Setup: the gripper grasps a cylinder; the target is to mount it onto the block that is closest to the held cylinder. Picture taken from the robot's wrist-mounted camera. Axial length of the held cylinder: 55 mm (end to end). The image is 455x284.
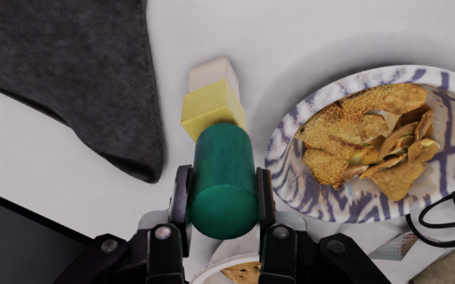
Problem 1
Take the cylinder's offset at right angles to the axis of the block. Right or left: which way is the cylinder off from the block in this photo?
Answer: It's off to the right.
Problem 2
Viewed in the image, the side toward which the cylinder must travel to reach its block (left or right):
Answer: Left
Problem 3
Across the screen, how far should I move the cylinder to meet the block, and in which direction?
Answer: 5.4 mm to the left
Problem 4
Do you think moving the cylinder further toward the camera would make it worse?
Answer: Yes
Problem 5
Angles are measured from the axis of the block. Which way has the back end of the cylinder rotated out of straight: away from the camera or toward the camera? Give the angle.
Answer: Toward the camera, 14.1°
